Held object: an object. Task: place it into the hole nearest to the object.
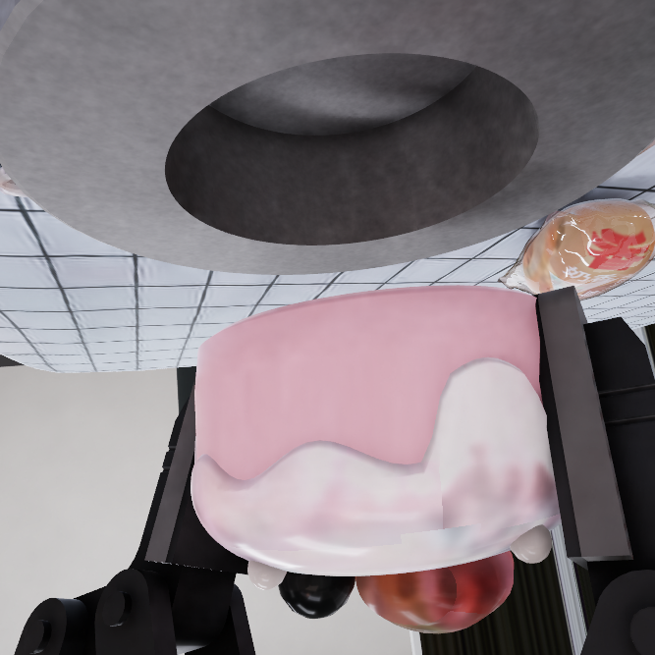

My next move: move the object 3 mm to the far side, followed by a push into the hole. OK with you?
No. That move goes the wrong way. Shift the object 3 mm to the near side. Then guide it straight in.
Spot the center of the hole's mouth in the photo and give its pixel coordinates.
(354, 179)
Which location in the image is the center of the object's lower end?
(375, 330)
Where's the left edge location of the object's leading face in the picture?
(211, 350)
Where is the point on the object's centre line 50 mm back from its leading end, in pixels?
(410, 623)
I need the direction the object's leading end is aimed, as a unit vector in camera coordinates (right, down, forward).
[-0.11, -0.97, 0.22]
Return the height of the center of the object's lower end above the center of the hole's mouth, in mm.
29 mm
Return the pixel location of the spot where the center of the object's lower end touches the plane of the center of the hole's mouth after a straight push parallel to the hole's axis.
(356, 187)
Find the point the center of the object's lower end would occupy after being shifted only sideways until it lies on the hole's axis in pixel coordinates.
(374, 327)
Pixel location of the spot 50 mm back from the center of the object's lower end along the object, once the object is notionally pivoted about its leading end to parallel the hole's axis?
(414, 622)
